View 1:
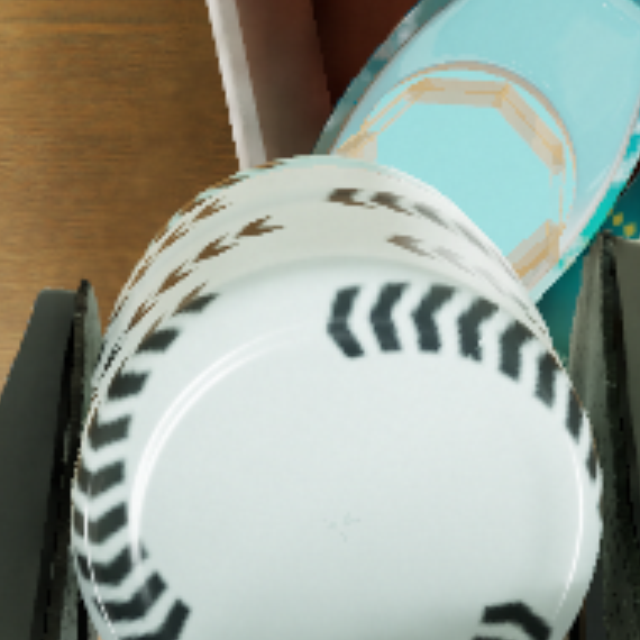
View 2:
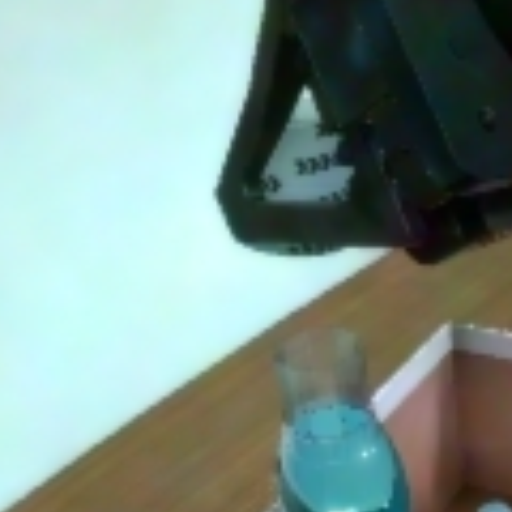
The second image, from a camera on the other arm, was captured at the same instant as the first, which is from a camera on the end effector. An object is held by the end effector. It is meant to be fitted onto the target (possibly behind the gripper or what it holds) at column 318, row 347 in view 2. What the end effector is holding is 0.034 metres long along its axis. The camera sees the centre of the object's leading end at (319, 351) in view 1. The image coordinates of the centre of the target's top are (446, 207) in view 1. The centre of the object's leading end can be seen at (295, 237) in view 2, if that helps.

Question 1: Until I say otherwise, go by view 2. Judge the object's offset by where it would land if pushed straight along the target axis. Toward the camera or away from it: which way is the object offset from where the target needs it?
Toward

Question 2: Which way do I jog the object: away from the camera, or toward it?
away

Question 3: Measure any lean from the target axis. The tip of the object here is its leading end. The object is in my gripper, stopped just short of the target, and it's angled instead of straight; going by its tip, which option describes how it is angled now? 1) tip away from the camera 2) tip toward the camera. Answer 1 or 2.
2

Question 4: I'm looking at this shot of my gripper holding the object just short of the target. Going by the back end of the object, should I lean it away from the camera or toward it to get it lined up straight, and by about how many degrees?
Toward the camera, 5°

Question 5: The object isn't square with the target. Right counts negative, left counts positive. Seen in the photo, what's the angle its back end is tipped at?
-11°

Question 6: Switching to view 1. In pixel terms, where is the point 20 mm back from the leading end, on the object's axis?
(331, 440)

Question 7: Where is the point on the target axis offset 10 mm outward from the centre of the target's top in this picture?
(438, 221)

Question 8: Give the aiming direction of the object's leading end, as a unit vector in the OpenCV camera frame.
[-0.10, -0.12, 0.99]

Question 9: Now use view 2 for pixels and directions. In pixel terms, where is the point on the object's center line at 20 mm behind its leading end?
(299, 162)

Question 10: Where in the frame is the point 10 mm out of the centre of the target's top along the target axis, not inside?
(313, 316)

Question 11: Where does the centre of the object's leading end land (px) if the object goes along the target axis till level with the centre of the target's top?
(316, 365)

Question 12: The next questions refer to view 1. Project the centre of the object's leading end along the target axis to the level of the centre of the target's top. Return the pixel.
(379, 264)

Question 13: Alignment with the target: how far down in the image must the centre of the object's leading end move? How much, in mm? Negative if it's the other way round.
-6.3
